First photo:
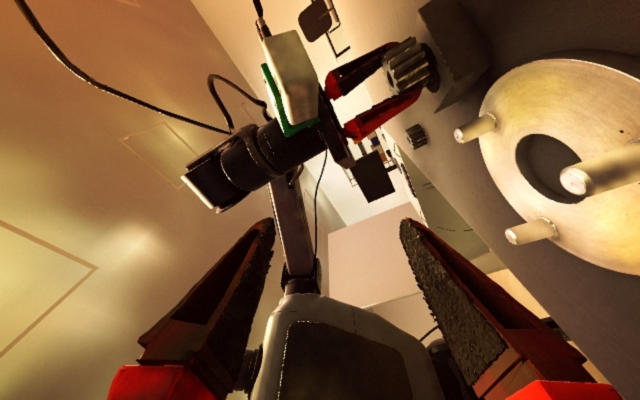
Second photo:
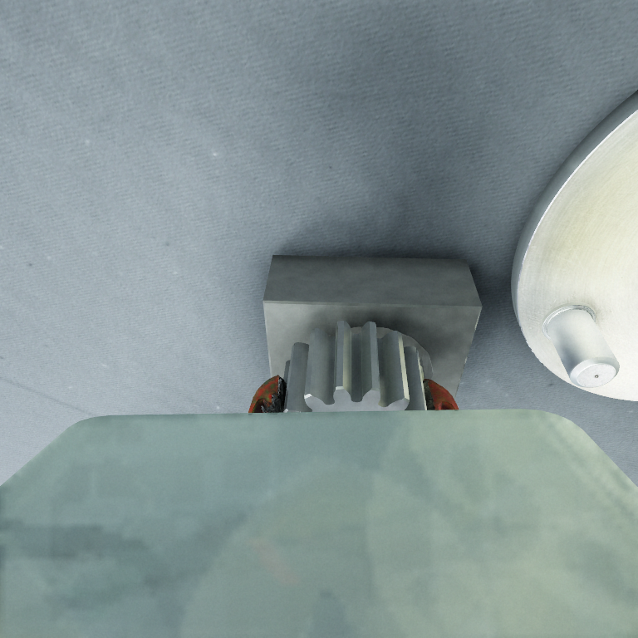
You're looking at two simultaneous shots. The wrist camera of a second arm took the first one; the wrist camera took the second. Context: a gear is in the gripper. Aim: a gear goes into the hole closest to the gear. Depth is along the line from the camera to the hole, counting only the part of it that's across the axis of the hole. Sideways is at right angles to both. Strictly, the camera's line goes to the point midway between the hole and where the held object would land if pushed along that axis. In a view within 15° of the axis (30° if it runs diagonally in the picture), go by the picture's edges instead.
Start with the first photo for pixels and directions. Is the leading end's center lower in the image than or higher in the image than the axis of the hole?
Higher
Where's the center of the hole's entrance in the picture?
x=427, y=69
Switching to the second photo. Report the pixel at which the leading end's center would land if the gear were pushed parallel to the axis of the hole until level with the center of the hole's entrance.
x=352, y=350
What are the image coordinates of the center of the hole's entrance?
x=366, y=375
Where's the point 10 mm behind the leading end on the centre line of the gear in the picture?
x=353, y=394
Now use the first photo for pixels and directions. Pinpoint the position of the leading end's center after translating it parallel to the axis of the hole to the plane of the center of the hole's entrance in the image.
x=428, y=56
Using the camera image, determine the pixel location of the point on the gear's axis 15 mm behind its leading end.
x=401, y=72
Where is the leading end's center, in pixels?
x=418, y=62
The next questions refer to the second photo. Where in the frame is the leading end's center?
x=353, y=369
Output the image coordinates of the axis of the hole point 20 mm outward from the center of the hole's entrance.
x=368, y=423
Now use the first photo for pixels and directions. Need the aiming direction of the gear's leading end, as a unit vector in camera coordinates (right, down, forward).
[0.86, -0.40, -0.31]
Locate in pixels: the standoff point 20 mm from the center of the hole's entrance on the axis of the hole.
x=406, y=82
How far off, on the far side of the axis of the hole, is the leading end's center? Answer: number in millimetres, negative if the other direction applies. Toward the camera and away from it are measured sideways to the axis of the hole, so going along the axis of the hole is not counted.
-9
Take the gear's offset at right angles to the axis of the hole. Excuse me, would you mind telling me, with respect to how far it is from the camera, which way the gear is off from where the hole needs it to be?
Too near the camera
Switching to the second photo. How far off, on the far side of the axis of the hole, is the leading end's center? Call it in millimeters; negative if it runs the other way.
-12
